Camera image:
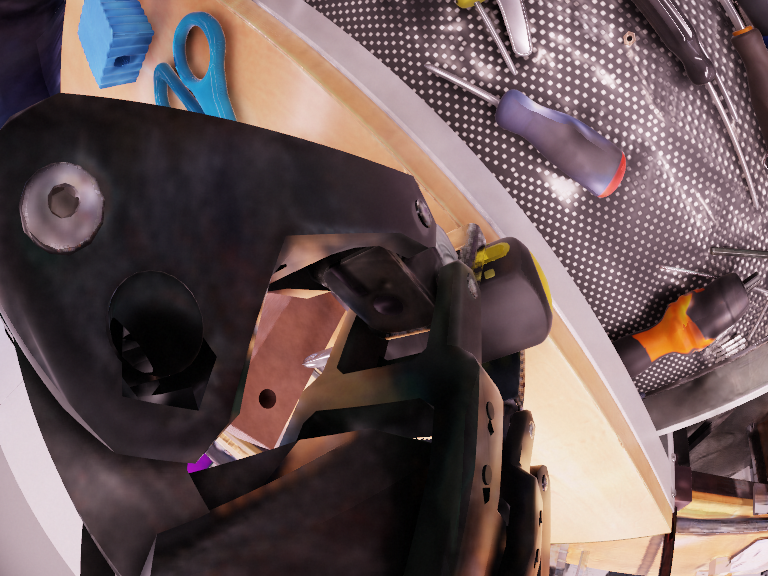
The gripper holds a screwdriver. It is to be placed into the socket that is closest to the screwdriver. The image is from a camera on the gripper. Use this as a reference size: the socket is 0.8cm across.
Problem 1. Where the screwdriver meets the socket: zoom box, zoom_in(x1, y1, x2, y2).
zoom_in(220, 280, 370, 430)
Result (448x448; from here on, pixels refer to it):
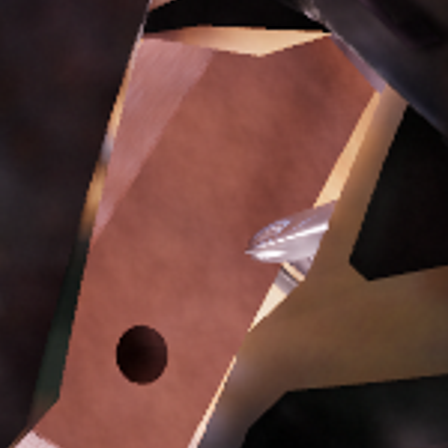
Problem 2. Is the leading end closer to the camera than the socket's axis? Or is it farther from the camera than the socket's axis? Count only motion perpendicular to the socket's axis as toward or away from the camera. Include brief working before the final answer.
Leading end at (251, 250), socket at (142, 355)
Gap along the axis ≈ 2.7 mm
Pushed straight in, it lands at (241, 251)
Its miss has a component of 102.1 px farther from the camera
Scale that way ≈ 6.25 px/mm
Offset = 102.1 / 6.25 = 16.3 mm
Answer: farther
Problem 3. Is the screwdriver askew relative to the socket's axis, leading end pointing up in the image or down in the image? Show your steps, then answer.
Leading end at (251, 250)
10 mm back along its center line: (304, 234)
If it were straight, that would be at (293, 246)
The difference has a component of 13.0 px up in the image
At about 7.46 px/mm, that's 13.0 / 7.46 = 1.7 mm
Its back end leans asin(1.7 / 10) = 10° that way, so its leading end points down in the image
Answer: down
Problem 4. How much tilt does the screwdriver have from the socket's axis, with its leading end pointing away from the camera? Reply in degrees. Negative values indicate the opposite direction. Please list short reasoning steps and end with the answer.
Leading end at (251, 250)
10 mm back along its center line: (304, 234)
If it were straight, that would be at (293, 246)
The difference has a component of 12.9 px farther from the camera
At about 6.03 px/mm, that's 12.9 / 6.03 = 2.1 mm
Its back end leans asin(2.1 / 10) = 12° that way, so its leading end points closer to the camera
Answer: -12
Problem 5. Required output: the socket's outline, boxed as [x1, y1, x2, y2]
[115, 325, 168, 384]
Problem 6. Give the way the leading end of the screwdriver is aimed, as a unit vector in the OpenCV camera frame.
[-0.84, 0.35, 0.42]
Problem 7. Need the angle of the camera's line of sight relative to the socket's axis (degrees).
28°
